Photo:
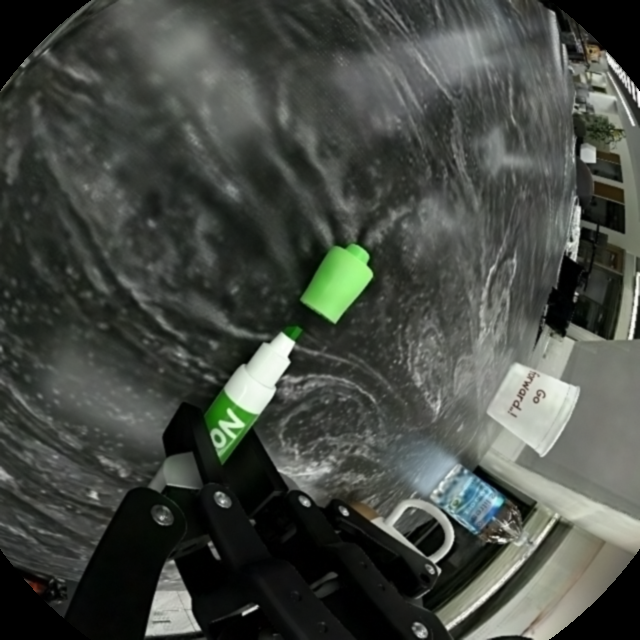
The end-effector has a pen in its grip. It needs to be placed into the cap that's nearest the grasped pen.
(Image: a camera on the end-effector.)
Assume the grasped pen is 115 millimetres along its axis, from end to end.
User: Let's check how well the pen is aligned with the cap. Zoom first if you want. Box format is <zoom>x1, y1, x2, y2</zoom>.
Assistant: <zoom>210, 230, 360, 380</zoom>
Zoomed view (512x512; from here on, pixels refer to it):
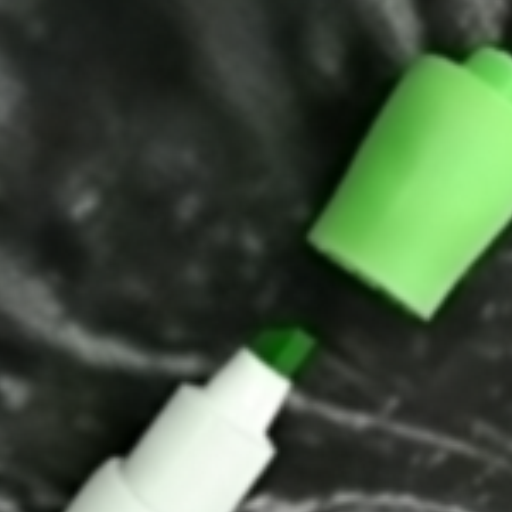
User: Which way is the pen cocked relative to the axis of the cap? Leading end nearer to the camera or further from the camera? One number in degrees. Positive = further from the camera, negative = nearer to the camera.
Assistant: 2
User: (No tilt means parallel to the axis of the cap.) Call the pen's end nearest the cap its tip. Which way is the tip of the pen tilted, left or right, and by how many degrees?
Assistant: Right, 2 degrees
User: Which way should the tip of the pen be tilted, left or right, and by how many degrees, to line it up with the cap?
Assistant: Left, 2 degrees
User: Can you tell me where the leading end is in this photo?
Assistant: [300, 329]
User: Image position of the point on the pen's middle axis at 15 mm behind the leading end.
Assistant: [215, 444]
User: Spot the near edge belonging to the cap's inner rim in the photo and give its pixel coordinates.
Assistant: [368, 278]
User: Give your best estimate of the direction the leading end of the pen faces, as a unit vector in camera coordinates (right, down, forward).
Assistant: [0.59, -0.80, 0.06]
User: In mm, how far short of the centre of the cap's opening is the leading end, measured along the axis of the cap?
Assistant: 8 mm
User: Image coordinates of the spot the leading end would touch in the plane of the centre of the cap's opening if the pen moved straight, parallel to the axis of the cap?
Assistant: [345, 264]
